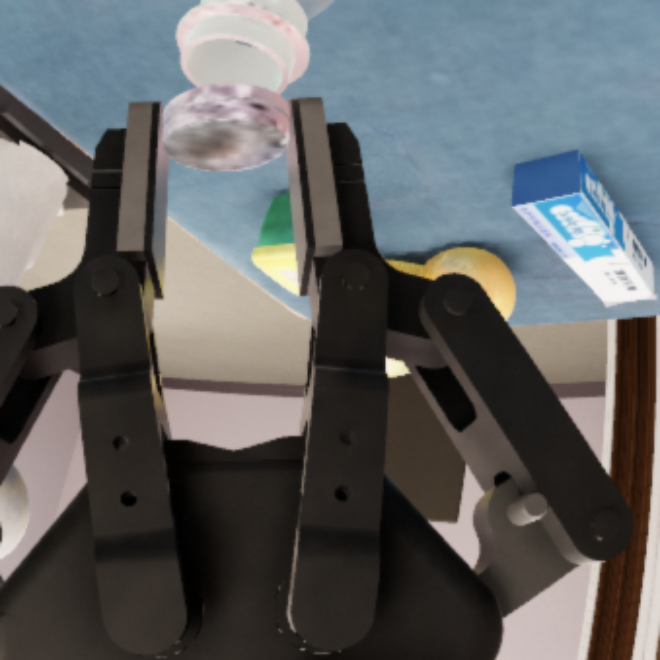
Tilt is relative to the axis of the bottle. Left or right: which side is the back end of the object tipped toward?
Right

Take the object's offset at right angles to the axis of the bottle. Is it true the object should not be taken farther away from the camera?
Yes

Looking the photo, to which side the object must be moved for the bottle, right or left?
Left

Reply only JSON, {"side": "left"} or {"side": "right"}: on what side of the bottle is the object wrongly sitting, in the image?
{"side": "right"}

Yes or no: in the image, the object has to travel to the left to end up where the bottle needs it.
Yes

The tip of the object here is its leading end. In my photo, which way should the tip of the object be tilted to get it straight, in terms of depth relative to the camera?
Away from the camera

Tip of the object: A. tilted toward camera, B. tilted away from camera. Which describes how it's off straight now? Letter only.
A
